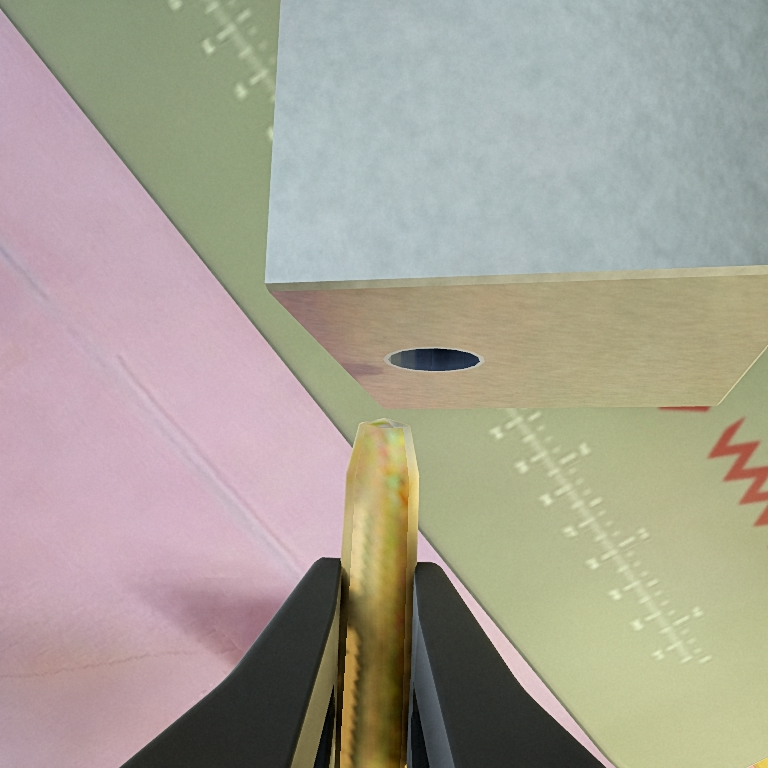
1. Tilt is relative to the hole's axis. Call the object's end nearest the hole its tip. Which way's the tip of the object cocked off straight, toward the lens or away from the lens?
Toward

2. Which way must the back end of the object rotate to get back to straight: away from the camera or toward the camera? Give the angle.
Toward the camera, 16.7°

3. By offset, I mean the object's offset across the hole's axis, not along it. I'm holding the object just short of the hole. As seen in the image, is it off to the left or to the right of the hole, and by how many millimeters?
To the left, 5.5 mm

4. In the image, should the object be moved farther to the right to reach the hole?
Yes

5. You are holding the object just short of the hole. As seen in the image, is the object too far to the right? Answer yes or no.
No

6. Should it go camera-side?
Yes.

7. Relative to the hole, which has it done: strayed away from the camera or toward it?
away

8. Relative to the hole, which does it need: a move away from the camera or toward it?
toward
